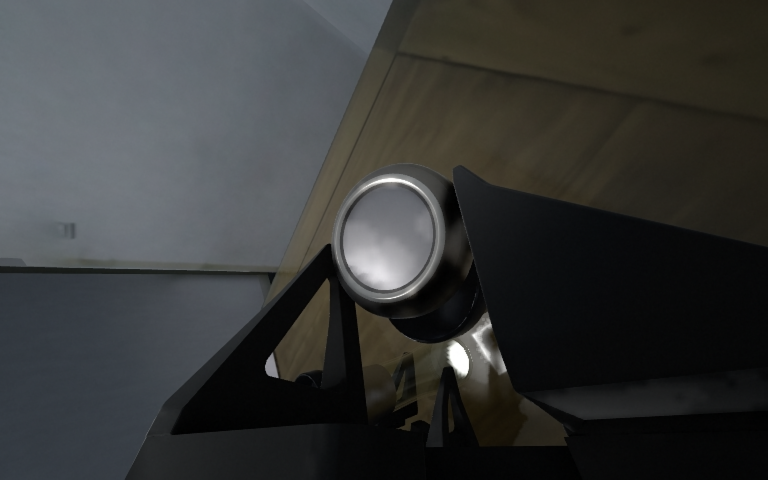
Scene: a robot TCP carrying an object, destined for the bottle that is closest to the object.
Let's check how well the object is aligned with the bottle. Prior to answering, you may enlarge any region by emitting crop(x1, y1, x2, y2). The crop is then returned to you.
crop(230, 80, 560, 410)
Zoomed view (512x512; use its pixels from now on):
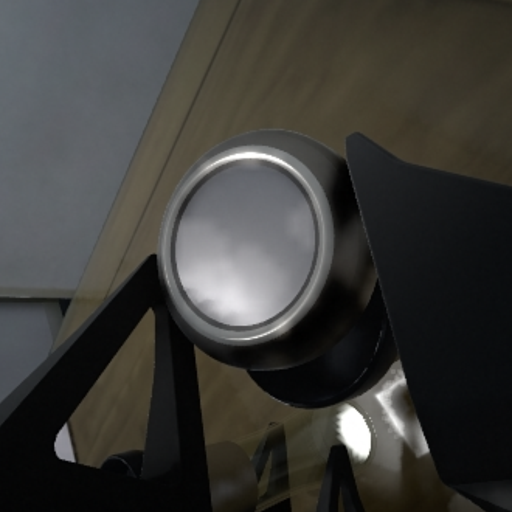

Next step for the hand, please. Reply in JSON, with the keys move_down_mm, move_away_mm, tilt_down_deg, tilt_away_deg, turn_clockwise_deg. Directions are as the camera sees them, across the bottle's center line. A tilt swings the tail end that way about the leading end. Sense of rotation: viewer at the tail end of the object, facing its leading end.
{"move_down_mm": 14.5, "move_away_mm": -1.3, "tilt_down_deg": 1, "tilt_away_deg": 15, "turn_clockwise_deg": 0}

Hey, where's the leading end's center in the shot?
(260,248)

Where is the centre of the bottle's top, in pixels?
(291,302)

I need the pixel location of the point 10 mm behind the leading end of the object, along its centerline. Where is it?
(241,244)

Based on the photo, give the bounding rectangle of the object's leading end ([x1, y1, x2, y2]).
[172, 136, 381, 369]

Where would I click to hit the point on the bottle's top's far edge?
(225,292)

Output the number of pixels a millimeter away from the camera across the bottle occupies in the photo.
2.7

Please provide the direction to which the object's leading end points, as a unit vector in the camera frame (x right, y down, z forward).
[0.52, 0.12, 0.84]

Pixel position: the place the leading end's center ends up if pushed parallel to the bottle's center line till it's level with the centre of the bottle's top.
(292,254)

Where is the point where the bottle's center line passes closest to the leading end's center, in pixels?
(259,302)
